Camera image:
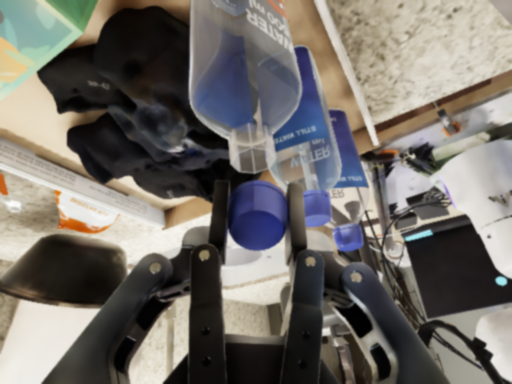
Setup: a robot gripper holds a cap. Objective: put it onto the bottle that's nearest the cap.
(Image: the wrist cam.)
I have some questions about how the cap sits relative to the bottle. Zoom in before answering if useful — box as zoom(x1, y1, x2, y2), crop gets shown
zoom(180, 120, 360, 300)
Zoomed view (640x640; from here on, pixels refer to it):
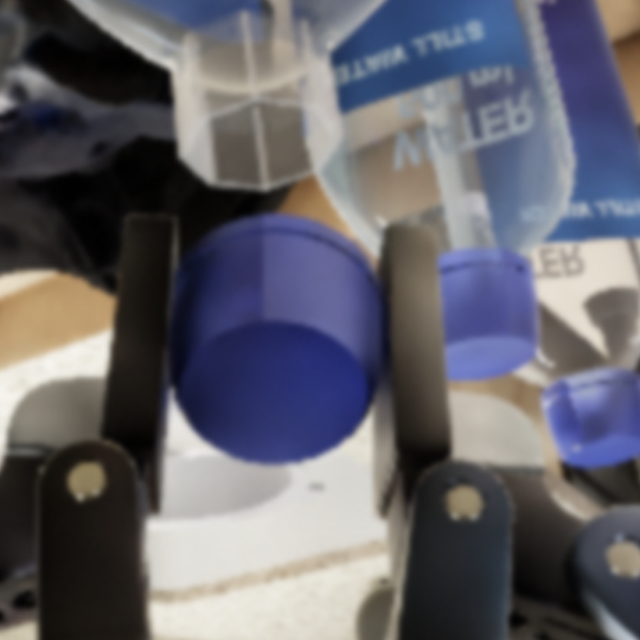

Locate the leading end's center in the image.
(275, 301)

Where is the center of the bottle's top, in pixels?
(261, 147)

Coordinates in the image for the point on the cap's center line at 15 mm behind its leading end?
(274, 365)

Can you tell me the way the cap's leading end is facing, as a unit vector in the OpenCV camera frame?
[0.01, -0.55, 0.83]

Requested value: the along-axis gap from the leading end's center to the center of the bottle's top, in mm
26.1 mm

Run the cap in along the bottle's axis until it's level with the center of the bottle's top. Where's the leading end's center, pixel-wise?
(257, 157)

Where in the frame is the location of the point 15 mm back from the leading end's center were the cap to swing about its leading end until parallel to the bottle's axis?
(287, 394)

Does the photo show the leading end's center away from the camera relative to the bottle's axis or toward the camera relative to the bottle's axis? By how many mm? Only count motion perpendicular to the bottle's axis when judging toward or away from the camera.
away, 2.7 mm

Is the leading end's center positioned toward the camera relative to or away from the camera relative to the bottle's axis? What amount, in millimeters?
away, 2.7 mm

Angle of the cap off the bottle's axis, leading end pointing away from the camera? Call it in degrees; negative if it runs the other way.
+27.8

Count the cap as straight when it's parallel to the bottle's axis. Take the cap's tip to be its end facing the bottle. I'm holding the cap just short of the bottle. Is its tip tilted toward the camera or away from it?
Away from the camera.
